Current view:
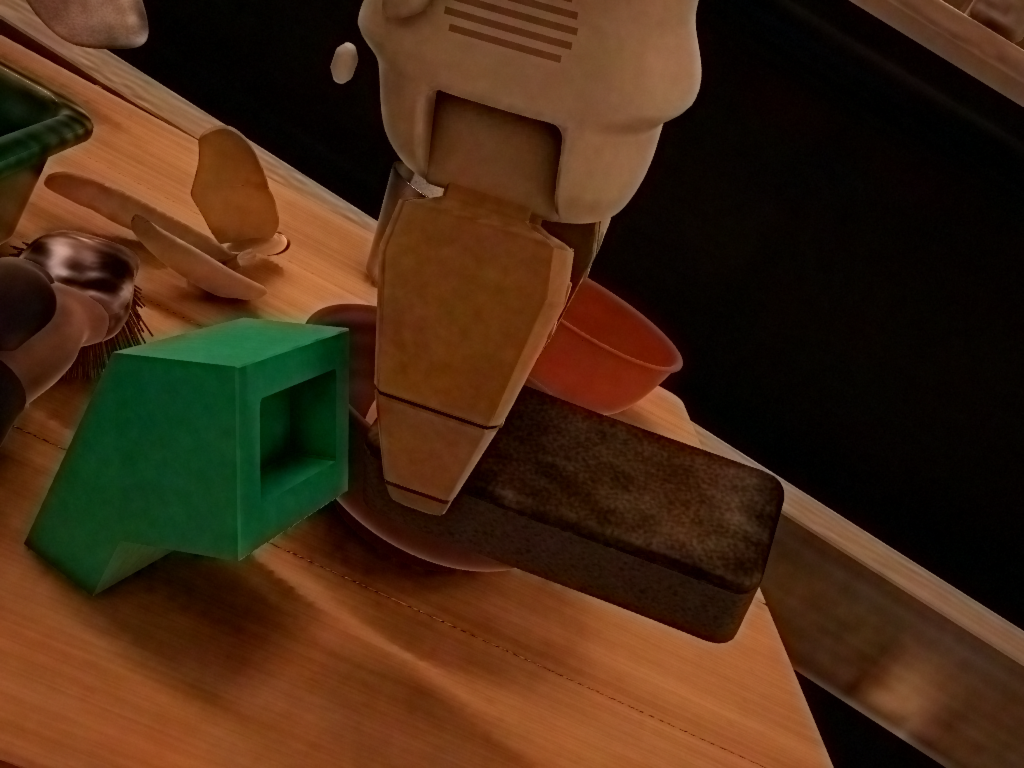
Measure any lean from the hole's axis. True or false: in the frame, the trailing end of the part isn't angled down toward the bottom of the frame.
False
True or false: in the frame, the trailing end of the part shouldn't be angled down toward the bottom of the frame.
True
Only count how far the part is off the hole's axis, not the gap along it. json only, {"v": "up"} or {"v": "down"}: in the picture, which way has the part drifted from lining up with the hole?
{"v": "up"}
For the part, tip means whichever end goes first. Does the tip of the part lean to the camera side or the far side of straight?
It leans to the camera side, by 7°.
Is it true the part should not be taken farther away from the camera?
Yes
